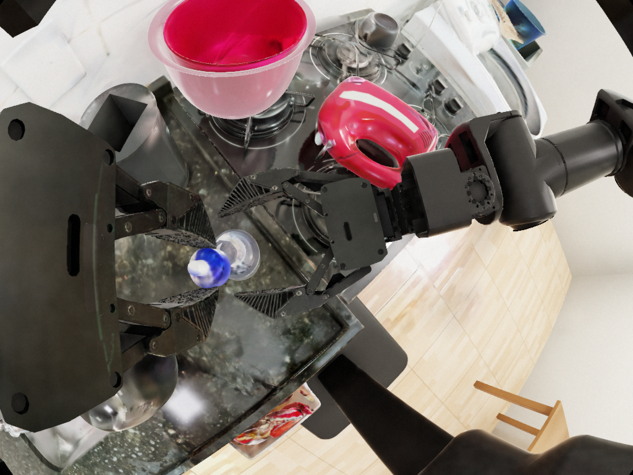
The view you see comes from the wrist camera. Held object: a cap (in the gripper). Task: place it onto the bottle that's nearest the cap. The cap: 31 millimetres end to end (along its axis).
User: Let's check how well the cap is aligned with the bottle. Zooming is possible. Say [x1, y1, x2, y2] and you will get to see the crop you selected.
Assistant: [150, 190, 260, 300]
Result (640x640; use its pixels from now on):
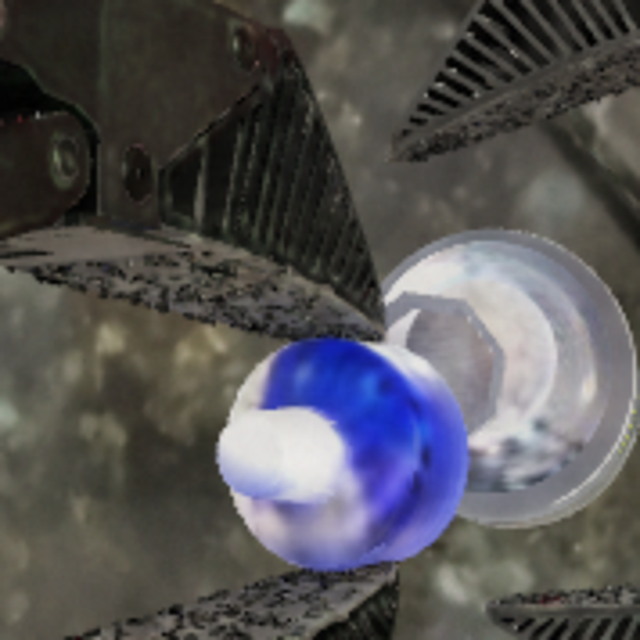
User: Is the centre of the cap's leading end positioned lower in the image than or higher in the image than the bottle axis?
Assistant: lower
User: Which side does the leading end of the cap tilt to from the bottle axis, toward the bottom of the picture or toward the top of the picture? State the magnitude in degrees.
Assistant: up, 2 degrees
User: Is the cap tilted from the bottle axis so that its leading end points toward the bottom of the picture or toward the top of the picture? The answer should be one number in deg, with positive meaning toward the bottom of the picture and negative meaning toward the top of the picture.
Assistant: -2
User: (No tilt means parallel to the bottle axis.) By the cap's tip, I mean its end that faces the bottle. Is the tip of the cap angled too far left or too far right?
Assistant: Too far right
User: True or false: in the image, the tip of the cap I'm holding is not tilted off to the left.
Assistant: True
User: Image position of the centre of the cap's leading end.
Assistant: x=372, y=453
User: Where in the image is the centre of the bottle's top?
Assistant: x=424, y=371
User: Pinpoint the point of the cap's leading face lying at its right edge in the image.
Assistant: x=471, y=457
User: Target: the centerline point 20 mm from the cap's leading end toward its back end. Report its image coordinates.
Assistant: x=296, y=454
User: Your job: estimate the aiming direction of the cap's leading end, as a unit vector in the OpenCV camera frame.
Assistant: [0.12, 0.09, 0.99]
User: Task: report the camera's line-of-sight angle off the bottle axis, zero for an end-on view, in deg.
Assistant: 6 degrees
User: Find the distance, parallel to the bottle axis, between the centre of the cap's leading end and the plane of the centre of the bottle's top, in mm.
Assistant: Hard to tell from nearly end-on: roughly 17 to 41 mm. A side view would settle it.
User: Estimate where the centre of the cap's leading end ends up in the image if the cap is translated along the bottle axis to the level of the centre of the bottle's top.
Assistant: x=389, y=454
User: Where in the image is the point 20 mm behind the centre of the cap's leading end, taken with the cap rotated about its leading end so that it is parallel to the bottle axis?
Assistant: x=352, y=452
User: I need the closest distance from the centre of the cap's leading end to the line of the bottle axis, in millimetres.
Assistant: 13.4 mm
